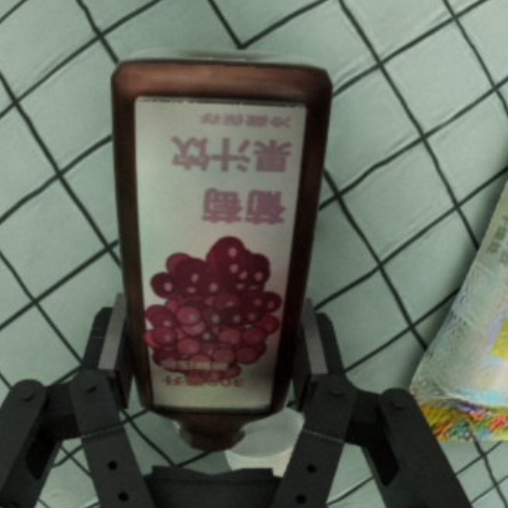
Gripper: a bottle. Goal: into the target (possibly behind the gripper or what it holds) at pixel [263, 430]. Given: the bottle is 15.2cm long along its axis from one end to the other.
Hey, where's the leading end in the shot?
[211, 423]
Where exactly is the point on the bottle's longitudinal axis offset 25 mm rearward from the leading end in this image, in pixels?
[212, 387]
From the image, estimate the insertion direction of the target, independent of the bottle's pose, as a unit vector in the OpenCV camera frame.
[0.18, 0.97, 0.15]
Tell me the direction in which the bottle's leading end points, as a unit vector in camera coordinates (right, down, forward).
[-0.05, 0.91, 0.41]
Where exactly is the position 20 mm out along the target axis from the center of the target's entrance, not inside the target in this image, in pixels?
[255, 394]
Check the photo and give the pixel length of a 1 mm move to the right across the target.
2.3
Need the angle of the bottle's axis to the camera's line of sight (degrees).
37
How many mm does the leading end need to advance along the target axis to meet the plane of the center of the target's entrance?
6 mm
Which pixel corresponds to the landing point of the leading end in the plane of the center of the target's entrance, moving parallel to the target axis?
[214, 434]
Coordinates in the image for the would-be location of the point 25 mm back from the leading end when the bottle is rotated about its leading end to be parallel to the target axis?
[199, 377]
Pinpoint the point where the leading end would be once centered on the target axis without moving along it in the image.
[260, 419]
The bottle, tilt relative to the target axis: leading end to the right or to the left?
Left
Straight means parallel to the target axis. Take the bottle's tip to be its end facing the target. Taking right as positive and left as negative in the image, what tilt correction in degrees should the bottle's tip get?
11°
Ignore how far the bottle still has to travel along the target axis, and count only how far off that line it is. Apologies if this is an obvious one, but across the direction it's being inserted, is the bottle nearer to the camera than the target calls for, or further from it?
further
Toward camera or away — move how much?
5 mm toward the camera.
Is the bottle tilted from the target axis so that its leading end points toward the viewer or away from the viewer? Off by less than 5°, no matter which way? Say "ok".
Away
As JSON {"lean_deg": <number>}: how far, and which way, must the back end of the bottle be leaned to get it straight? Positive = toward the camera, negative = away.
{"lean_deg": -18}
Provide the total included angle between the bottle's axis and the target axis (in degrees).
20
